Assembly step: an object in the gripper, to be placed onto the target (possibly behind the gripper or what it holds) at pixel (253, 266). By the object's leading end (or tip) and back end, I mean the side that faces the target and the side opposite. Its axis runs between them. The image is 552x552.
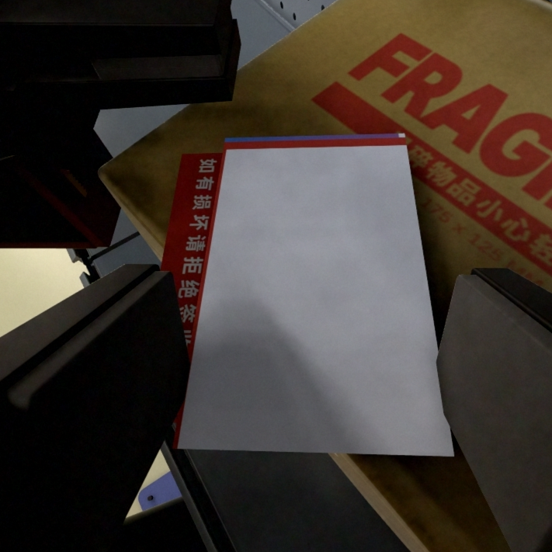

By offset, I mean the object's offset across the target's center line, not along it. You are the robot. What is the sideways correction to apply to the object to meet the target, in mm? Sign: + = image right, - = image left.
-16 mm

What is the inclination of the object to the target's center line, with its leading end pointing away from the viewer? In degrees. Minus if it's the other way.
-4

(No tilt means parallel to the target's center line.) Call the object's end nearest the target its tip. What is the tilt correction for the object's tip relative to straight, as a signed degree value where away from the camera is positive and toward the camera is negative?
+4°

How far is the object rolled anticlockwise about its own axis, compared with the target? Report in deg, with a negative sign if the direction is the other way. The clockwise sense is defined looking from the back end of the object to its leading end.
0

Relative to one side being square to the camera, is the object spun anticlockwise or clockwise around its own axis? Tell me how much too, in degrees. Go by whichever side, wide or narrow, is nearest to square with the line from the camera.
1° clockwise

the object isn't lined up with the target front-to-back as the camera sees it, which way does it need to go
back, away from the camera

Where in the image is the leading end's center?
(312, 259)

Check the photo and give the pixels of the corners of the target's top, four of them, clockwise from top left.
(180, 153), (345, 148), (356, 427), (130, 423)

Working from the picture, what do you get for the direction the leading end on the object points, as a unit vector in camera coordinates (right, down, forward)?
[0.05, 0.40, 0.91]

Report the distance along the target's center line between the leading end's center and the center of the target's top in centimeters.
0.8 cm

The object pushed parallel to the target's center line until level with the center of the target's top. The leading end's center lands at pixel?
(312, 275)

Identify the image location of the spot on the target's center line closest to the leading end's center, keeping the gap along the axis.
(247, 249)
